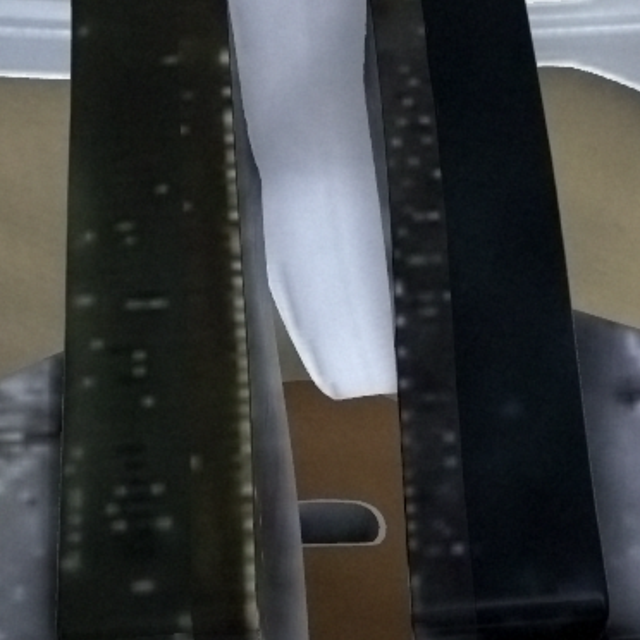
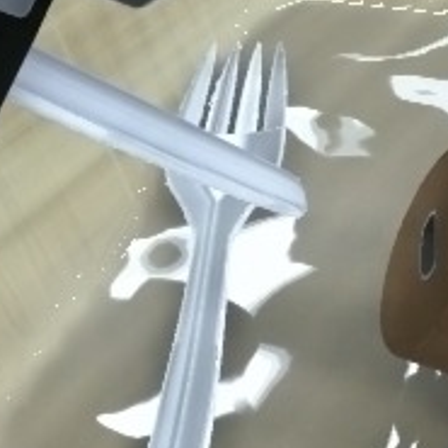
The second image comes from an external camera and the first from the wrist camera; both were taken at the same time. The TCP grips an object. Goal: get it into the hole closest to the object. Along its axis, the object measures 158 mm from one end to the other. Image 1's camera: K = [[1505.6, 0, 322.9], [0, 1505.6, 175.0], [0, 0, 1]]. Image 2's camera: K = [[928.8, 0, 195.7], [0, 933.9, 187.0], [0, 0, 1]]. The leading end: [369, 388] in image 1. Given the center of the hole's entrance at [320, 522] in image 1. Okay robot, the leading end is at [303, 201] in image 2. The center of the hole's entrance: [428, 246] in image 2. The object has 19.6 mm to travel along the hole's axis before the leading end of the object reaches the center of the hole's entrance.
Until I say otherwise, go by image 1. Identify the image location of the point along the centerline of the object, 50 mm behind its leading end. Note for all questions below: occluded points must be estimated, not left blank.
[307, 140]

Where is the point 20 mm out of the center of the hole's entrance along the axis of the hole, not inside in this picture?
[345, 407]

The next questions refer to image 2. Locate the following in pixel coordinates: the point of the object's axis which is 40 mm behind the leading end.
[71, 102]

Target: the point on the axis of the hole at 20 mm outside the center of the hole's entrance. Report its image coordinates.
[305, 202]

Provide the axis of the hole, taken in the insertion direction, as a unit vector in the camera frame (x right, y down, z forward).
[0.94, 0.33, 0.08]

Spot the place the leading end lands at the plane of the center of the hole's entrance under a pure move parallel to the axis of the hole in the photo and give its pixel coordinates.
[421, 243]

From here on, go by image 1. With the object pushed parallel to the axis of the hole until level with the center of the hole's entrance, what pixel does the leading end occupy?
[343, 501]

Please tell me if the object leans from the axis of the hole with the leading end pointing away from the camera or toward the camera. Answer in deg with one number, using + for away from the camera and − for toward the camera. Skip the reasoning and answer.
20

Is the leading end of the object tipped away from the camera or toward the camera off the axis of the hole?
away

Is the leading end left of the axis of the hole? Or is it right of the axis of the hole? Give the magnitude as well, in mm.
right, 1.7 mm

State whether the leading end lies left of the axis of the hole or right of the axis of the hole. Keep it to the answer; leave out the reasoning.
right

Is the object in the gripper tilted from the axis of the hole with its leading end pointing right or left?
right

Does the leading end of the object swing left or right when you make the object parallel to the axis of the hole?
left

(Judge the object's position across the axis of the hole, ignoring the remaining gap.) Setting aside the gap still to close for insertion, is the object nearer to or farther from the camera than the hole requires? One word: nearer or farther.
farther

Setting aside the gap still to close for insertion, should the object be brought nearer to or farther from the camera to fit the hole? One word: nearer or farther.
nearer
